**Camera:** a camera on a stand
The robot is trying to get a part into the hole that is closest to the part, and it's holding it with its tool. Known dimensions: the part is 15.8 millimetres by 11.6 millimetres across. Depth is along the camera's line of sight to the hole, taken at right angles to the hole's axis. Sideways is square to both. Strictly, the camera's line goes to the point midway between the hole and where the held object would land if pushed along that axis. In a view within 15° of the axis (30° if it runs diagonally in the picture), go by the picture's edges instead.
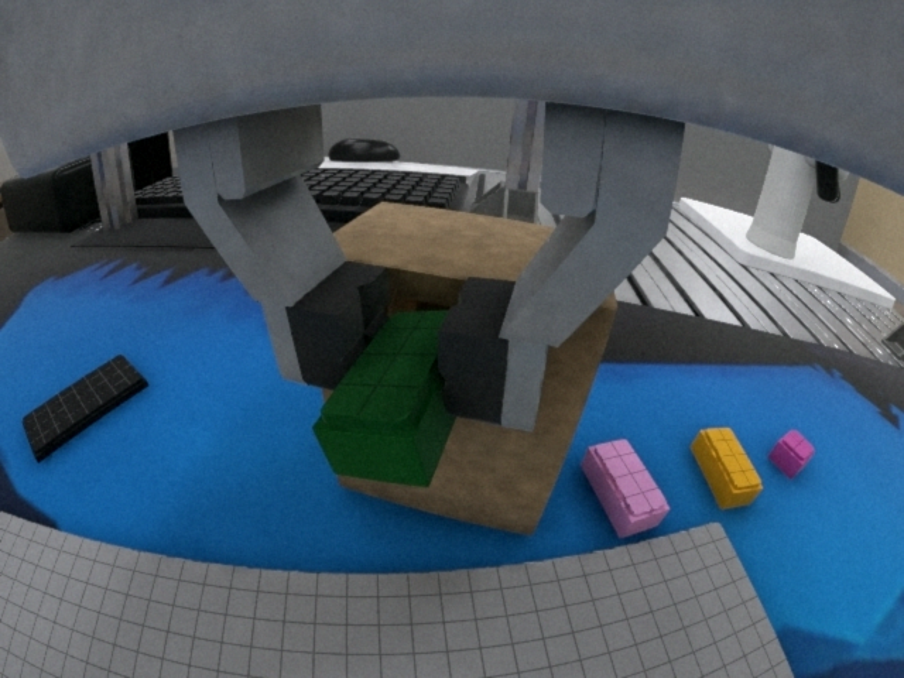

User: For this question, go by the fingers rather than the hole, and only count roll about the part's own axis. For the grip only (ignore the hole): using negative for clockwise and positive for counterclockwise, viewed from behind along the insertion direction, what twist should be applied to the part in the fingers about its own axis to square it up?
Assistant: -11°
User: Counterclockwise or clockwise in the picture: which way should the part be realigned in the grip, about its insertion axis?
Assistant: clockwise
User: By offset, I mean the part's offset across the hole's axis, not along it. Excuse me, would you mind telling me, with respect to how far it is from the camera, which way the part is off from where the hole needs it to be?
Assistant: Too near the camera
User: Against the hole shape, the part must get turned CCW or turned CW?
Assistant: CW
